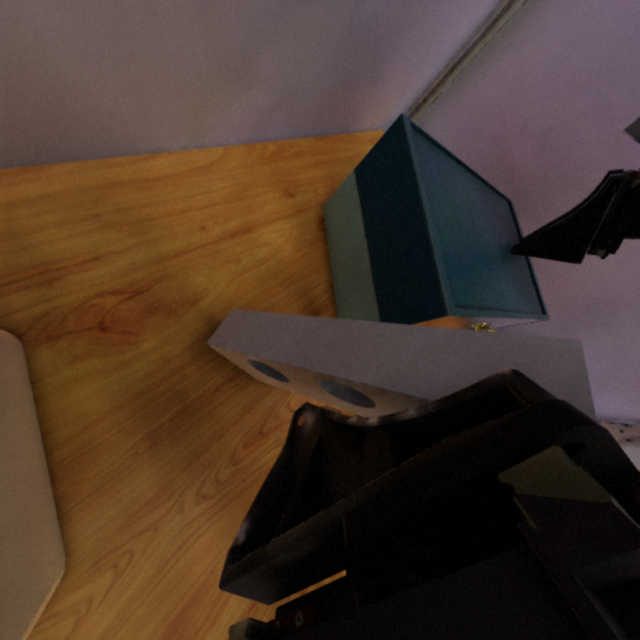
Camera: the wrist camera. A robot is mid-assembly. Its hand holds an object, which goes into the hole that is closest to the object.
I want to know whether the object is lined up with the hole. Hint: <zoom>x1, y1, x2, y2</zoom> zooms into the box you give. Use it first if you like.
<zoom>280, 320, 400, 440</zoom>
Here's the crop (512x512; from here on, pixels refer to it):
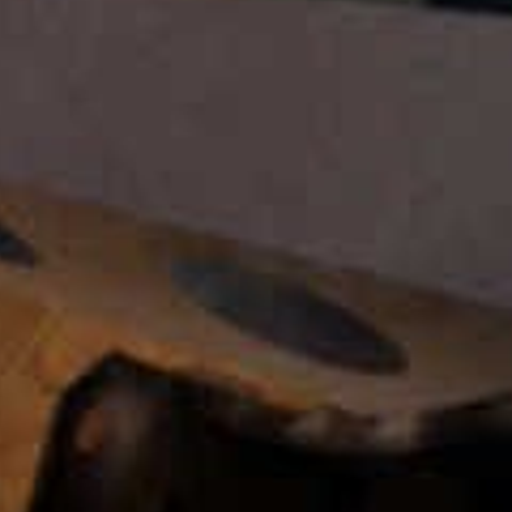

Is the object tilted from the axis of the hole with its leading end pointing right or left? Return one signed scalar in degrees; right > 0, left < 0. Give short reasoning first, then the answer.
Leading end at x=254, y=385
10 mm back along its center line: x=220, y=449
If it were straight, that would be at x=229, y=453
The difference has a component of 10.4 px left
At about 7.1 px/mm, that's 10.4 / 7.1 = 1.5 mm
Its rear end leans asin(1.5 / 10) = 9° that way, so its leading end points right
So: 9

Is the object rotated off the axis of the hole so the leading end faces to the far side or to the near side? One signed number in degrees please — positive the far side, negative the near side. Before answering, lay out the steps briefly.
If it were straight, the object would be seen about 80° from end-on
It's seen about 85° from end-on
Its rear end leans 85 - 80 = 5° to the far side, so its leading end points to the near side
So: -5

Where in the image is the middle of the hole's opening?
x=281, y=318

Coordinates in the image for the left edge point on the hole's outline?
x=162, y=268

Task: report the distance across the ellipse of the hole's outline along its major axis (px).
268

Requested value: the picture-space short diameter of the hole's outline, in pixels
64

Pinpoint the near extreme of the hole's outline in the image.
x=293, y=284

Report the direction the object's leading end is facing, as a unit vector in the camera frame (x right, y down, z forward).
[0.52, -0.77, 0.37]

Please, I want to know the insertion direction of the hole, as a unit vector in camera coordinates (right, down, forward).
[0.39, -0.79, 0.47]

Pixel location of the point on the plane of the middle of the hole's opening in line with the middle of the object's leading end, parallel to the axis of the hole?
x=280, y=311

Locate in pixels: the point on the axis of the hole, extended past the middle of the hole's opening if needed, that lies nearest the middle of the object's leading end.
x=255, y=391
